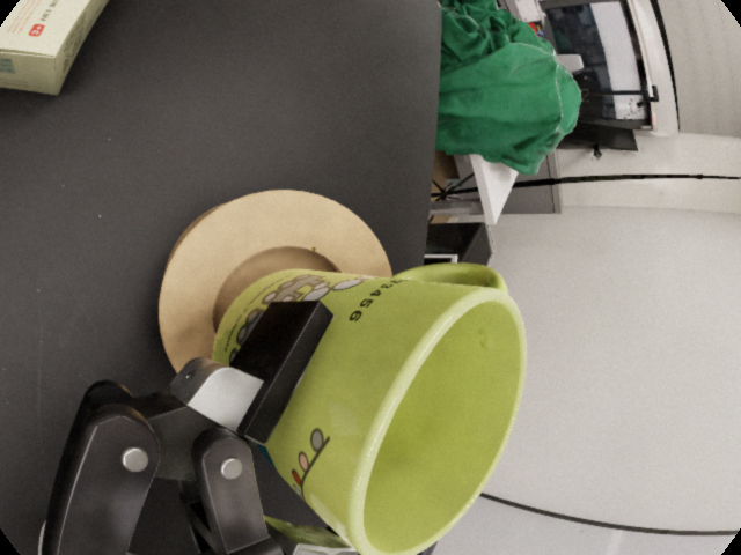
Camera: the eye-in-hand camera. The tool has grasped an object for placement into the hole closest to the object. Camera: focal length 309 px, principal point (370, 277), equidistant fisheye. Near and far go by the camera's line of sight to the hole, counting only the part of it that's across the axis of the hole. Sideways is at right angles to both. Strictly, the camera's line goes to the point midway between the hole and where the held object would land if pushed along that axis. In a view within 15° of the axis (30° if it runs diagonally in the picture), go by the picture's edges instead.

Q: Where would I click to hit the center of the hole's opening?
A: (286, 320)

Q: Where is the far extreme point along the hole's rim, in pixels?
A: (319, 372)

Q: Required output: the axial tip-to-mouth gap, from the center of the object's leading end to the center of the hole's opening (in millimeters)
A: 31.8 mm

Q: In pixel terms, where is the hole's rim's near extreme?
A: (250, 256)

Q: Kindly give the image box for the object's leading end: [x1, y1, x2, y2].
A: [211, 269, 359, 430]

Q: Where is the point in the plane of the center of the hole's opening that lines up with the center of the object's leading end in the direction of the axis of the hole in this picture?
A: (280, 330)

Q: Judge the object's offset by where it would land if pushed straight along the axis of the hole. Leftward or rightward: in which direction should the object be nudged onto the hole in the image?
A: Rightward

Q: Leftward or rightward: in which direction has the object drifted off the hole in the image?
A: Leftward

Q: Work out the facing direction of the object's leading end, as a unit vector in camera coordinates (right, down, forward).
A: [-0.68, -0.08, 0.73]

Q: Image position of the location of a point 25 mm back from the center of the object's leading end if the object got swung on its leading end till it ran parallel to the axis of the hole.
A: (310, 381)

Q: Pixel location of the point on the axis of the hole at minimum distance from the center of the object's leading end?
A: (302, 343)

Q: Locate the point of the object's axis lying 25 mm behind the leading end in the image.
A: (323, 370)

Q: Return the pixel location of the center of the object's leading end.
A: (294, 354)

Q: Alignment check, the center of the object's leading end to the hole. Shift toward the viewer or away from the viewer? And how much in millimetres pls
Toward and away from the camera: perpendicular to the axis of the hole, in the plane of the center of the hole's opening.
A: Toward, 3.0 mm

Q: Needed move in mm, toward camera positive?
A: 3.0 mm

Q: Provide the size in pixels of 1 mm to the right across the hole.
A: 1.7

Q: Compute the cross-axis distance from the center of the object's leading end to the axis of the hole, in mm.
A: 6.9 mm
